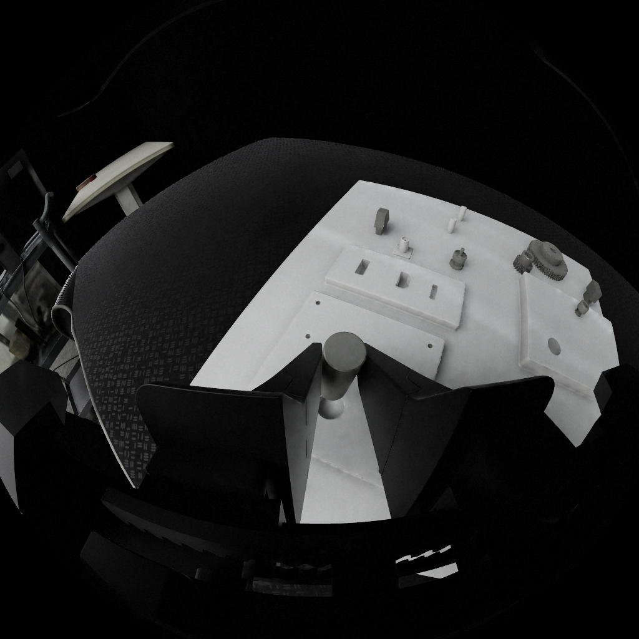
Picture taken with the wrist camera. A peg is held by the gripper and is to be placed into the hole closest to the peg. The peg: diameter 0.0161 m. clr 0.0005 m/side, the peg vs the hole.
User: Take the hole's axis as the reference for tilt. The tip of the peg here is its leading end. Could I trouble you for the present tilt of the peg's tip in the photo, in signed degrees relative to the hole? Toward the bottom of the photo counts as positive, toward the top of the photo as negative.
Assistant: -3°

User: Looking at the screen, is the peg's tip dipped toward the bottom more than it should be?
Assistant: No

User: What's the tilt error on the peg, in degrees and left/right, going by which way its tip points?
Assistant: 8° left

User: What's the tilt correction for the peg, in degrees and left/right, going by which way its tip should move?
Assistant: 8° right

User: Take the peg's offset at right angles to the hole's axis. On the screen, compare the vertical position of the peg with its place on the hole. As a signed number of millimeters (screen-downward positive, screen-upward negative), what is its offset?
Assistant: -6.0 mm

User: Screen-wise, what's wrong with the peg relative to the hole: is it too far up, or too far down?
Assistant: It's too far up on the screen.

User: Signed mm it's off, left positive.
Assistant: -2.1 mm

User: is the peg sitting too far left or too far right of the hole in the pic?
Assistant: too far right

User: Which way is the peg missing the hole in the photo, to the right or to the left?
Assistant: It's missing it to the right.
